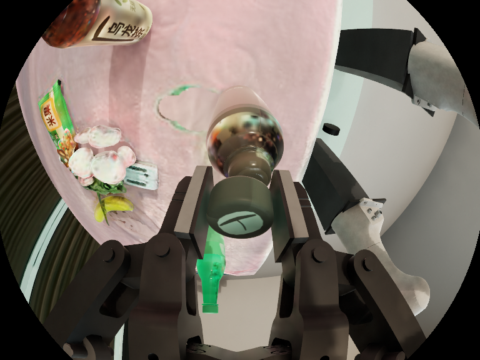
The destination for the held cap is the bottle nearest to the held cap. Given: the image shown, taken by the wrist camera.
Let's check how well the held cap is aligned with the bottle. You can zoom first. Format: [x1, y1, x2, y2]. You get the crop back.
[190, 130, 290, 230]
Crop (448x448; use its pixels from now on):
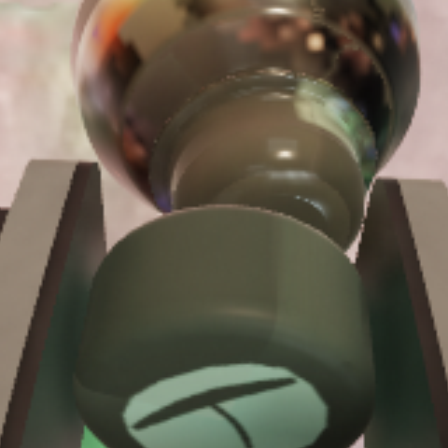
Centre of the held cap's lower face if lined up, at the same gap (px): (291, 332)
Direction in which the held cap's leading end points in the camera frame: [0.02, -0.66, 0.75]
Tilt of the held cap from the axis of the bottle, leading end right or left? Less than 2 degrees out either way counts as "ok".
Right
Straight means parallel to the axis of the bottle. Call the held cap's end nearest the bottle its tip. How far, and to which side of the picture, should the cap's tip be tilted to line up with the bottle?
5° to the left
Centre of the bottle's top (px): (275, 237)
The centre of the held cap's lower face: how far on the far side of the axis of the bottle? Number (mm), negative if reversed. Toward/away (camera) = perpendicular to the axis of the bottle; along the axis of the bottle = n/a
-6.4
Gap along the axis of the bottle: 16.3 mm
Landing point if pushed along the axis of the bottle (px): (220, 206)
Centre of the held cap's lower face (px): (229, 302)
